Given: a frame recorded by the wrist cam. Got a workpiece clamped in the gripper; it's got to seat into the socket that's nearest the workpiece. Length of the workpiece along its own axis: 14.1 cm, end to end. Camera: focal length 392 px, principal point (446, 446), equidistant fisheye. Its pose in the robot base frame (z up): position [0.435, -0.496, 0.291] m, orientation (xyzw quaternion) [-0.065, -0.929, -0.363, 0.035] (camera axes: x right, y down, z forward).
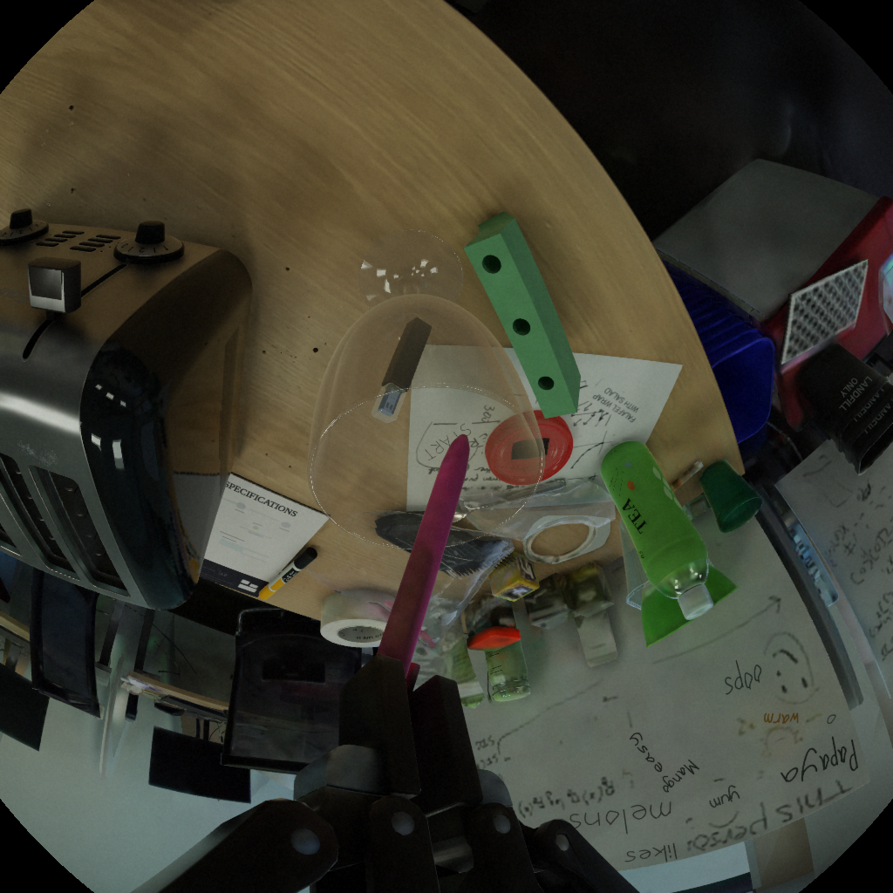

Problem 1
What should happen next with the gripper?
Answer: Tilt the workpiece's back end 5 degrees to the left, pivoting on its leading end. Move the workpiece 6 mm to the right and 7 mm further from the camera. Then slide it straight in.

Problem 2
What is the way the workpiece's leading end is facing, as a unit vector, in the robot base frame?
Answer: [-0.36, -0.07, -0.93]

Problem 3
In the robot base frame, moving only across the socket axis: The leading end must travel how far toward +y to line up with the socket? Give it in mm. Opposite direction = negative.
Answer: 8

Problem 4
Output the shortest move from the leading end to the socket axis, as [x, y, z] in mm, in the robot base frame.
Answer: [-3.2, 8.2, 1.4]
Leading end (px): (464, 435)
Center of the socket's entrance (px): (521, 327)
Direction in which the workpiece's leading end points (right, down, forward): [0.25, -0.73, 0.64]
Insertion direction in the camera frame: [0.32, -0.68, 0.66]
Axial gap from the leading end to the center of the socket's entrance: 112 mm
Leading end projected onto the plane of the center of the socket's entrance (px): (515, 314)
